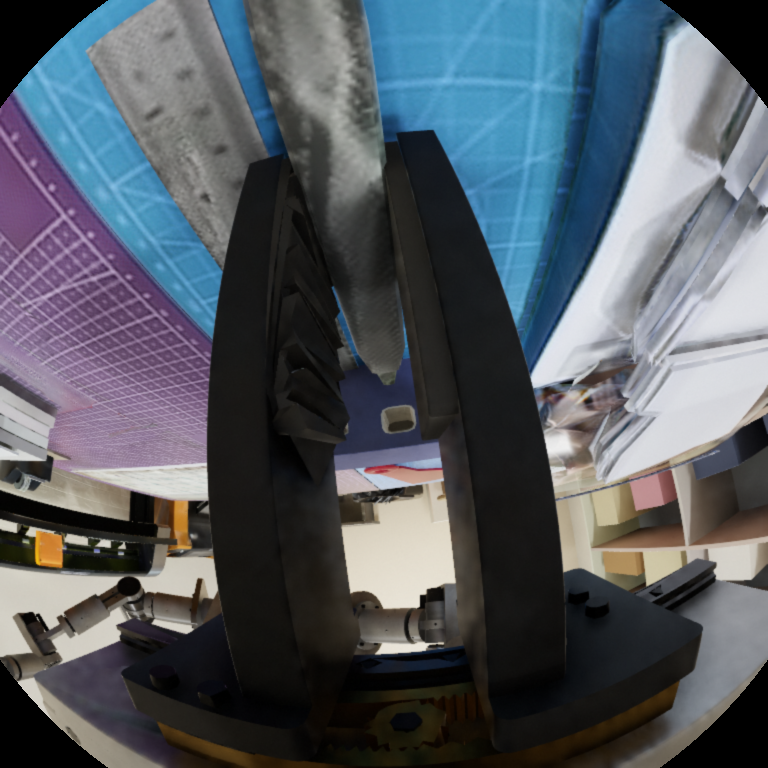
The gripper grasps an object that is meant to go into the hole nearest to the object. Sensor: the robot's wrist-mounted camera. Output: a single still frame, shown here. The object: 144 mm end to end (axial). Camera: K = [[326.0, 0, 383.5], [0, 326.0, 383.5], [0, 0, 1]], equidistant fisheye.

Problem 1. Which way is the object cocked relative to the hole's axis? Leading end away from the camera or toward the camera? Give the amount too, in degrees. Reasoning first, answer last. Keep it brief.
If it were straight, the object would be seen about 26° from end-on
It's seen about 25° from end-on
Its back end leans 26 - 25 = 1° toward the camera, so its leading end points away from the camera
Answer: away, 1°
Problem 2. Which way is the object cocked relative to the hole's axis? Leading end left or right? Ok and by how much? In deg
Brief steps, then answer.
Leading end at (389, 383)
50 mm back along its center line: (369, 297)
If it were straight, that would be at (363, 295)
The difference has a component of 5.0 px right
At about 4.25 px/mm, that's 5.0 / 4.25 = 1.2 mm
Its back end leans asin(1.2 / 50) = 1° that way, so its leading end points left
Answer: left, 1°
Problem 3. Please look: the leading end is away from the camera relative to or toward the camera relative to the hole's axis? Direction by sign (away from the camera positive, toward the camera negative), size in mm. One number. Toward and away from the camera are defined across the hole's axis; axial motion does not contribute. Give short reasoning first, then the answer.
Leading end at (389, 383), hole at (398, 419)
Gap along the axis ≈ 16.7 mm
Pushed straight in, it lands at (393, 400)
Its miss has a component of 18.8 px away from the camera
Scale that way ≈ 2.28 px/mm
Offset = 18.8 / 2.28 = 8.2 mm
Answer: 8.2
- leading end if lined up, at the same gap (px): (394, 404)
